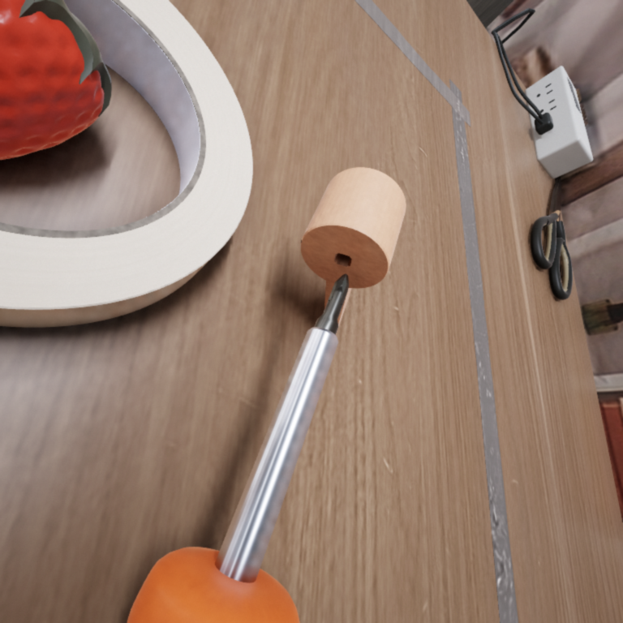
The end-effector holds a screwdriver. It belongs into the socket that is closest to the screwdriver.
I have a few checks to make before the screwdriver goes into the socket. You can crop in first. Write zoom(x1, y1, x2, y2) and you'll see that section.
zoom(260, 220, 410, 370)
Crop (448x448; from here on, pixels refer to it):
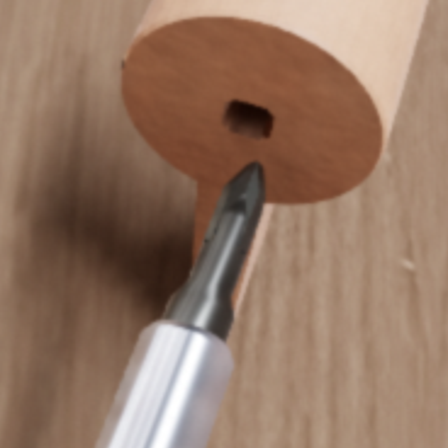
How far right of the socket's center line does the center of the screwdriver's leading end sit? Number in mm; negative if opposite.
2.4
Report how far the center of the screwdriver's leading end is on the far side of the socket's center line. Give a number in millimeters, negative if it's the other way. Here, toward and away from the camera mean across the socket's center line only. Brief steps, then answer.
Leading end at [256, 164], socket at [247, 120]
Gap along the axis ≈ 7.1 mm
Pushed straight in, it lands at [277, 109]
Its miss has a component of 20.5 px towards the camera
Scale that way ≈ 6.53 px/mm
Offset = 20.5 / 6.53 = 3.1 mm
Answer: -3.1
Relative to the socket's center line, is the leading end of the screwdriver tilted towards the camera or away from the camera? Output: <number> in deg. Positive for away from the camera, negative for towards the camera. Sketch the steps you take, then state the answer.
If it were straight, the screwdriver would be seen about 53° from end-on
It's seen about 57° from end-on
Its rear end leans 57 - 53 = 4° away from the camera, so its leading end points towards the camera
Answer: -4
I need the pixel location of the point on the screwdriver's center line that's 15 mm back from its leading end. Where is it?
[204, 301]
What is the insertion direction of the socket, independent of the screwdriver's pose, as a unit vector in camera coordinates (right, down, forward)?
[0.33, -0.82, 0.47]
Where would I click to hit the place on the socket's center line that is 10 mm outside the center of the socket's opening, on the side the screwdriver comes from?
[217, 197]
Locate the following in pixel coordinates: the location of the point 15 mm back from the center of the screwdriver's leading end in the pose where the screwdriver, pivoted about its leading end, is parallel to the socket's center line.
[207, 296]
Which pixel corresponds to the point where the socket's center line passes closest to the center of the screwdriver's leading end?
[226, 174]
